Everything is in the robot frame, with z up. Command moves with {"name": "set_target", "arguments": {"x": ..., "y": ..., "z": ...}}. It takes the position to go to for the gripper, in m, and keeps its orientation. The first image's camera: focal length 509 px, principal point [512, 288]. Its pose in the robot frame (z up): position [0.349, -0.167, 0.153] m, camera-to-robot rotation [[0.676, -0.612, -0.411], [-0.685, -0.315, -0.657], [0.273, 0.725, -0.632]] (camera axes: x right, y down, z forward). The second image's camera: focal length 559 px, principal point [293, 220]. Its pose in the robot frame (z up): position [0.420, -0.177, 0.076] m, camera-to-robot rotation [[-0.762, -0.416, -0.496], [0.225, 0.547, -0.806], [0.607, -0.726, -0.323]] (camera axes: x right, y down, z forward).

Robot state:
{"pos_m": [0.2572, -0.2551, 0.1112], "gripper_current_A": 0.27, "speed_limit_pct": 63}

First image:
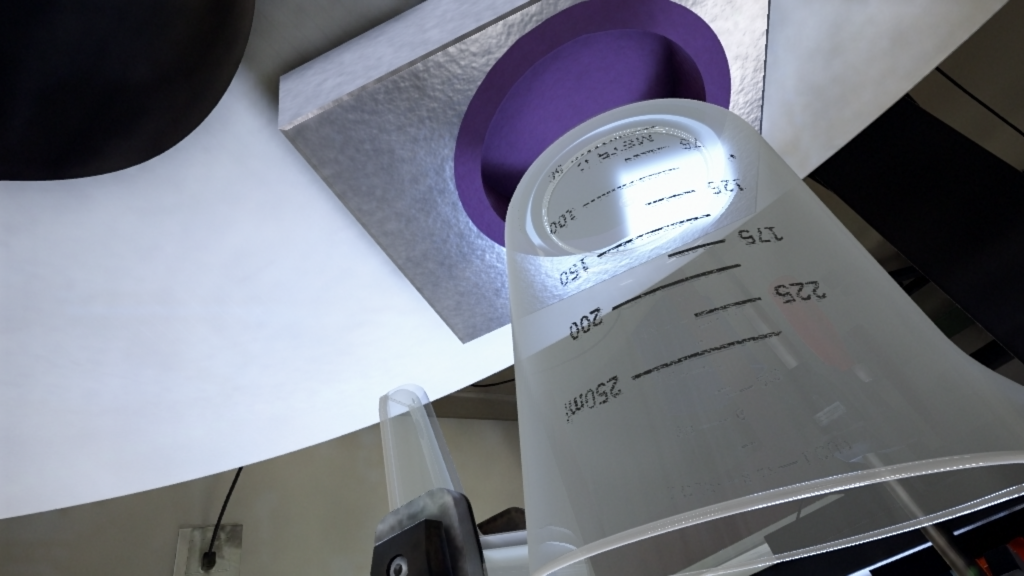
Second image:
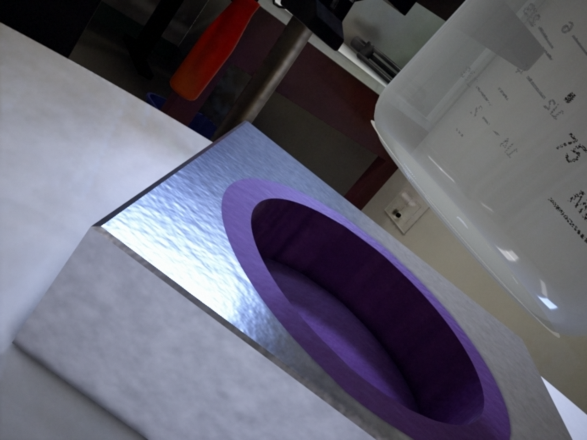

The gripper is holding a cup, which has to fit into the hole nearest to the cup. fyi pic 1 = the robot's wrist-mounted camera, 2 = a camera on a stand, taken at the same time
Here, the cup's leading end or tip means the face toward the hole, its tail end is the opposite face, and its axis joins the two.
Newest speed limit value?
63%
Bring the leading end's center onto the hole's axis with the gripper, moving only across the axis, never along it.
{"name": "set_target", "arguments": {"x": 0.2561, "y": -0.2605, "z": 0.1112}}
